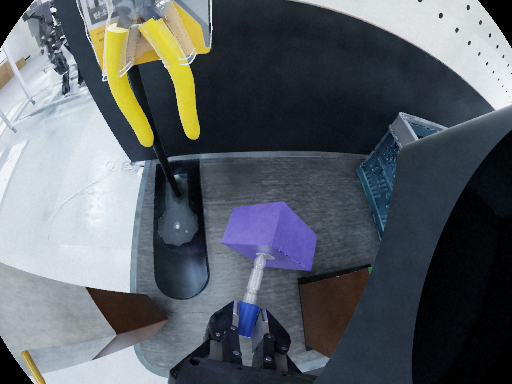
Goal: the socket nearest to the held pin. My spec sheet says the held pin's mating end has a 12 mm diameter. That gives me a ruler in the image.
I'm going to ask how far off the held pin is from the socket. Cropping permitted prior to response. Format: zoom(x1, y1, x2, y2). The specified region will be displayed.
zoom(240, 220, 340, 320)
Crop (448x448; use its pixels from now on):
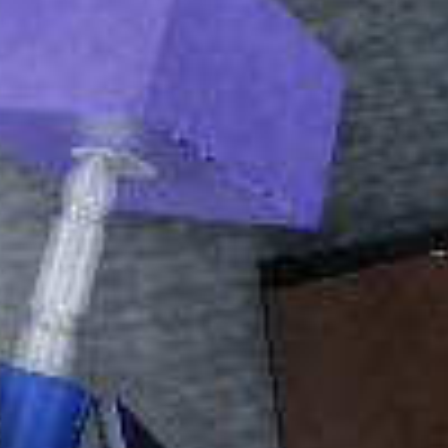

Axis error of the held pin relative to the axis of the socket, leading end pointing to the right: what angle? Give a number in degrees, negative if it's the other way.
-1

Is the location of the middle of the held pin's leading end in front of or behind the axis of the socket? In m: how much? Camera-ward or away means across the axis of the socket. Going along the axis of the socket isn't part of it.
Hard to tell from this view: somewhere between 0.015 m in front and 0.006 m behind. A closer look or another angle would help.

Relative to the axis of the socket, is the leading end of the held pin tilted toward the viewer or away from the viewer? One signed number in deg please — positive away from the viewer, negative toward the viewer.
7

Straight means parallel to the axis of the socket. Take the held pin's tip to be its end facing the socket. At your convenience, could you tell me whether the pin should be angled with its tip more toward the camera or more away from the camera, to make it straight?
Toward
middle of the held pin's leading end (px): (98, 156)
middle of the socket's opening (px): (113, 162)
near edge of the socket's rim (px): (115, 154)
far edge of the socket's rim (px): (110, 169)
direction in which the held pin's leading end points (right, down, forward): [0.24, -0.76, 0.60]
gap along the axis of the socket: 0.001 m
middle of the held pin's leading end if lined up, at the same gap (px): (112, 165)
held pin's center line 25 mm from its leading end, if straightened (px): (69, 257)
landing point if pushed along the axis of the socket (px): (99, 153)
